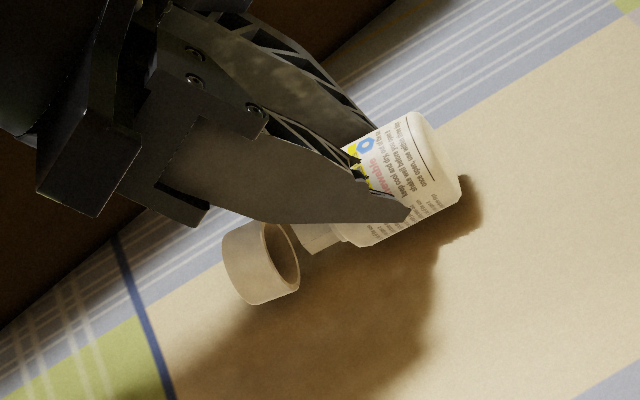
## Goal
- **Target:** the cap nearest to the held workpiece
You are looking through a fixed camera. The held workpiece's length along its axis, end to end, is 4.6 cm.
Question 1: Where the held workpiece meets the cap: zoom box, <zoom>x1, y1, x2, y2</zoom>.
<zoom>190, 70, 490, 370</zoom>
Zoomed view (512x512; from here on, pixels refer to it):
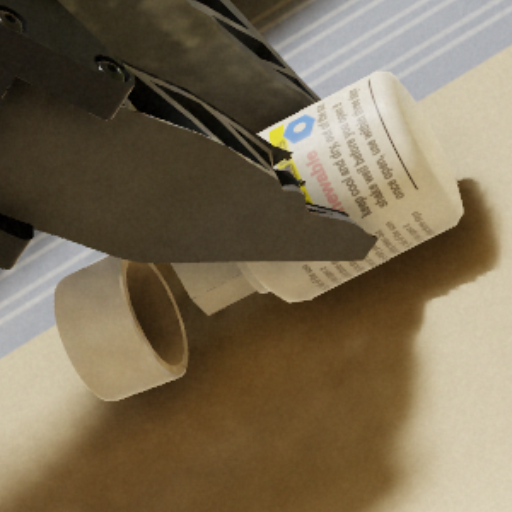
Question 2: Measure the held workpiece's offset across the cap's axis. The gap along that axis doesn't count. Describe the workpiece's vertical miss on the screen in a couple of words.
Too far up
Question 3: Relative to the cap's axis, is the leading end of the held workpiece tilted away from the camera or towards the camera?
Towards
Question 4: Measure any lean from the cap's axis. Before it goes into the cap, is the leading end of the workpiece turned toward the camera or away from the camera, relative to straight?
toward
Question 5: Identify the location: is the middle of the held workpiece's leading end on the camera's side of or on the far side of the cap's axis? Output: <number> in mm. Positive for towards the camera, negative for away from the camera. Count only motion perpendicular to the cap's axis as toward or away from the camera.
-6.3
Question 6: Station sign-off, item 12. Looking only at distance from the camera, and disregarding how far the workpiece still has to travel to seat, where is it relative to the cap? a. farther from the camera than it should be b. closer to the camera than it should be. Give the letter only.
a
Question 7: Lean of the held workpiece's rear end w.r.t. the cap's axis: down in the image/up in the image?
Up
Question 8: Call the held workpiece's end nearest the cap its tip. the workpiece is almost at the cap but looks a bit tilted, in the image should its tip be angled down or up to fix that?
its tip should be angled up.
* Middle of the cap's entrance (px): (155, 311)
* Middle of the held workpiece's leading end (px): (185, 267)
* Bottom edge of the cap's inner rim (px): (177, 365)
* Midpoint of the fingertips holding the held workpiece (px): (360, 202)
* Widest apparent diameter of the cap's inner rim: 116 px
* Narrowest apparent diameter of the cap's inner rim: 39 px
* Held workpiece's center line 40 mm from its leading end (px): (397, 157)
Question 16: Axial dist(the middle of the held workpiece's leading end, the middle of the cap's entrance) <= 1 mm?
No
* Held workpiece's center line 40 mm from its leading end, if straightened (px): (400, 177)
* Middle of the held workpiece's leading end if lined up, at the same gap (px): (185, 299)
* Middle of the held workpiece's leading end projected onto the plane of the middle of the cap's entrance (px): (155, 280)
